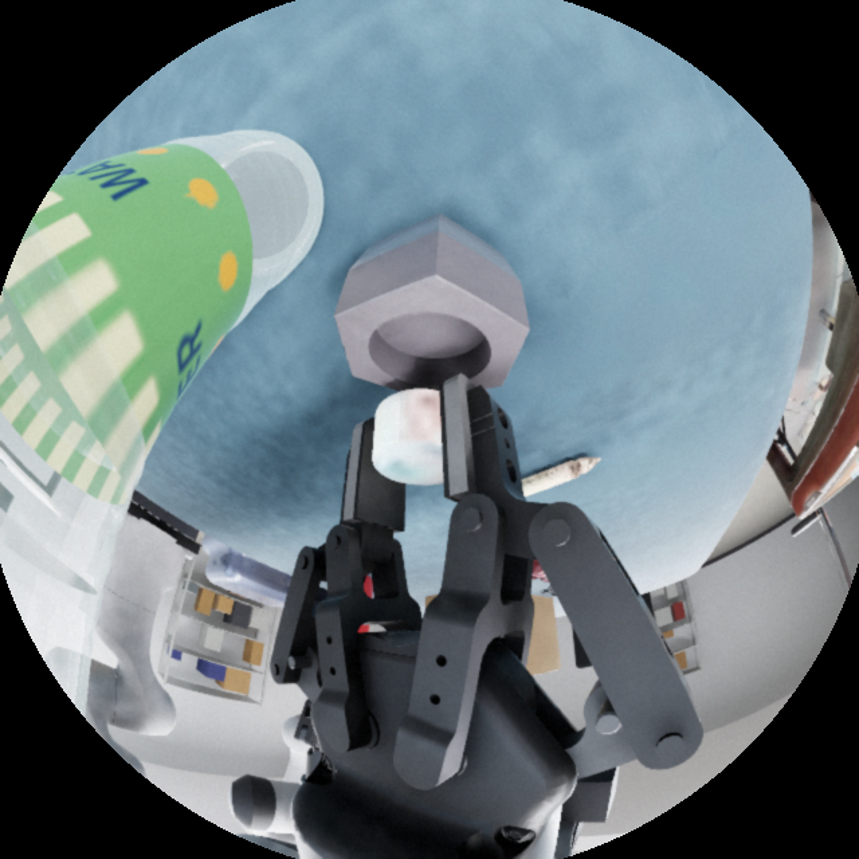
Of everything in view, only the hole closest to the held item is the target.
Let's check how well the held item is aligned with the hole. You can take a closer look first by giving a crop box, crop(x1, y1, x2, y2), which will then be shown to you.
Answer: crop(290, 230, 540, 480)
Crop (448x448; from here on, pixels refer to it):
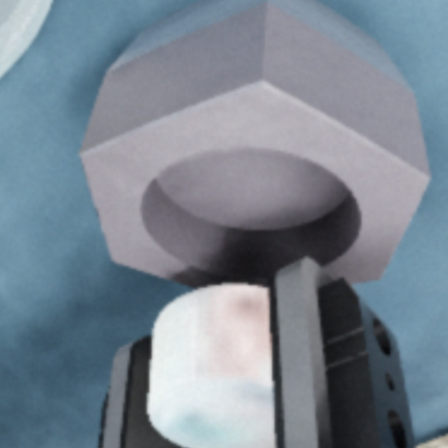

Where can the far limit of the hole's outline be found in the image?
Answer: (246, 278)

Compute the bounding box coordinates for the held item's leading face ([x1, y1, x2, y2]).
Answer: [155, 280, 319, 375]

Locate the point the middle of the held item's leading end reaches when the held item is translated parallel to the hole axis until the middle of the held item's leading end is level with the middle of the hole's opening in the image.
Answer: (240, 293)

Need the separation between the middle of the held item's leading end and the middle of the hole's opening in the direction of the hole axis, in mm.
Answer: 8.9

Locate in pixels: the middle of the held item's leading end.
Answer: (237, 333)

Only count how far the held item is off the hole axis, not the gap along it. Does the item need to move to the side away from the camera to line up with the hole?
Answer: No

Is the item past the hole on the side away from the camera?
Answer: Yes

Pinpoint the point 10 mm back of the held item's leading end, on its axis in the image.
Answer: (236, 378)

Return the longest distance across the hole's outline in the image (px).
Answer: 221

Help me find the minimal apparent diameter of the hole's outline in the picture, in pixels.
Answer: 131

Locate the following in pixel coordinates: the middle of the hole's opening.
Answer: (250, 223)

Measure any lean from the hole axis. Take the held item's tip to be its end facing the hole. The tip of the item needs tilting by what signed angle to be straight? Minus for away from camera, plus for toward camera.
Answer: +10°

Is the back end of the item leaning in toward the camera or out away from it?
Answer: toward
